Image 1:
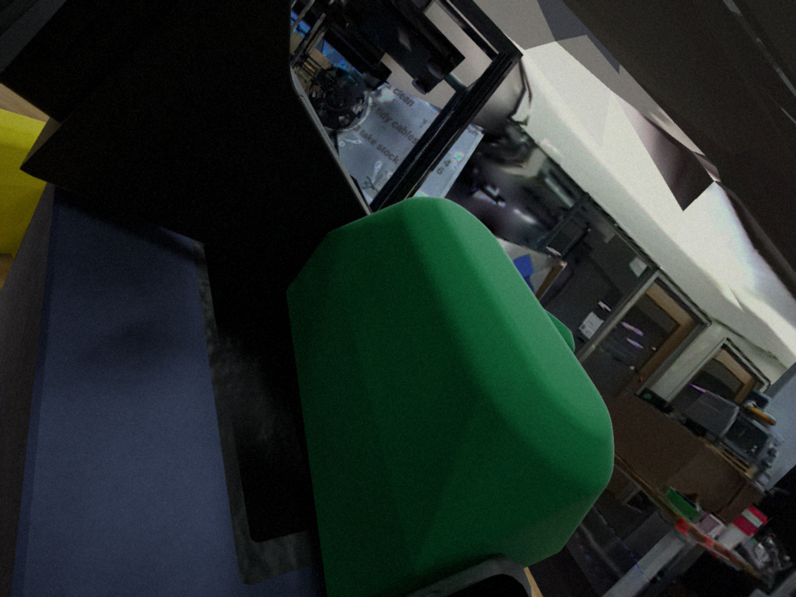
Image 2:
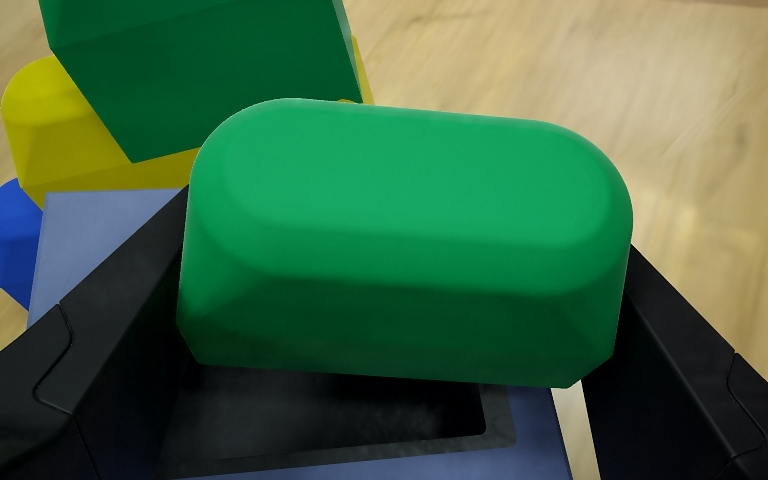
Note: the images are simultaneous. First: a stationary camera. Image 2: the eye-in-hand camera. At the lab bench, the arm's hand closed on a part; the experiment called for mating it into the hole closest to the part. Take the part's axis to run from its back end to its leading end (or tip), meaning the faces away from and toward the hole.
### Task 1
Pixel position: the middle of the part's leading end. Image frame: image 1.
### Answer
(371, 419)
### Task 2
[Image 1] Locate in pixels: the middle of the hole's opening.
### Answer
(292, 368)
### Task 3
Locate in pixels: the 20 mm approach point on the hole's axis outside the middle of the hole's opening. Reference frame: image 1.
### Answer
(348, 315)
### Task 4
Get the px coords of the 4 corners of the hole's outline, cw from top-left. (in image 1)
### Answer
(202, 242), (314, 275), (392, 507), (251, 544)
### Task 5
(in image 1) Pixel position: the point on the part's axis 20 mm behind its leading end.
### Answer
(433, 363)
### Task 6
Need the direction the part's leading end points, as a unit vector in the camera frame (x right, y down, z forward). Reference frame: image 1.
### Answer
[-0.60, 0.65, 0.48]
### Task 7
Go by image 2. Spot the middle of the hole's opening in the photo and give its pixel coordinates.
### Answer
(296, 359)
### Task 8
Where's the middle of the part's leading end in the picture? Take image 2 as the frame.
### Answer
(390, 289)
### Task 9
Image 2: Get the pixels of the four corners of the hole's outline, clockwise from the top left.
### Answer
(112, 288), (456, 270), (487, 434), (98, 470)
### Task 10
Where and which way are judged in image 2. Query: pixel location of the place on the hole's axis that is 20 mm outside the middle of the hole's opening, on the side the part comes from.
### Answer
(298, 312)
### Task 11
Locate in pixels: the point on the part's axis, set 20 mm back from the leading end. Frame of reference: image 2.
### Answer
(403, 241)
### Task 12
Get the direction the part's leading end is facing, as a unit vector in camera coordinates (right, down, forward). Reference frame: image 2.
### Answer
[-0.09, 0.43, 0.90]
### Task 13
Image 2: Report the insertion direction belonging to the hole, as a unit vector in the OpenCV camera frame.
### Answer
[-0.12, 0.51, 0.85]
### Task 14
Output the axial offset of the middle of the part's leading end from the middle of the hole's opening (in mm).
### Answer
9.1
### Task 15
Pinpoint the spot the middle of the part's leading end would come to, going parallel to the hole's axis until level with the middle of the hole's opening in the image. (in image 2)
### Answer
(384, 311)
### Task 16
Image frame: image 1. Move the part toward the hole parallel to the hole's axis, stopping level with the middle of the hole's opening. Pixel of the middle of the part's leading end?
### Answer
(343, 439)
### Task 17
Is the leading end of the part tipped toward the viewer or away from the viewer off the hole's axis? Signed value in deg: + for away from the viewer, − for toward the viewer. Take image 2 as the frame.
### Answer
5
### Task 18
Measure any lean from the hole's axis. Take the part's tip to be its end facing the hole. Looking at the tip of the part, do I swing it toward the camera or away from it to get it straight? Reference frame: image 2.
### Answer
Toward
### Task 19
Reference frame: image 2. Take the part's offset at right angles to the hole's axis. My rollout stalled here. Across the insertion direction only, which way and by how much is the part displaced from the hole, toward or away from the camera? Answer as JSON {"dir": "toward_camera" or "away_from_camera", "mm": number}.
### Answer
{"dir": "away_from_camera", "mm": 12.5}
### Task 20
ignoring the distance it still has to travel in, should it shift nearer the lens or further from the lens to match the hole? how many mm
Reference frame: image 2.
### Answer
nearer the lens, 12.5 mm
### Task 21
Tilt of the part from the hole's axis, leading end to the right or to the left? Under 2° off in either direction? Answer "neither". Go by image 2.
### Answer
neither
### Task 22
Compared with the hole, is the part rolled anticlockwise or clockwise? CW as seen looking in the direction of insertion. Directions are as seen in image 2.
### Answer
Clockwise
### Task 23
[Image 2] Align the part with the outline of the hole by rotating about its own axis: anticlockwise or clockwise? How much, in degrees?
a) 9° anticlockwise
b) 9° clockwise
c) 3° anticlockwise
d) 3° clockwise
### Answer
a
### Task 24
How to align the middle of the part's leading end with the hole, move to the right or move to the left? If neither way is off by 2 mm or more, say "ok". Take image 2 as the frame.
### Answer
Left
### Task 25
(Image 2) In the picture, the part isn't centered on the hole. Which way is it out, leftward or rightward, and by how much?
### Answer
Rightward, 14.4 mm
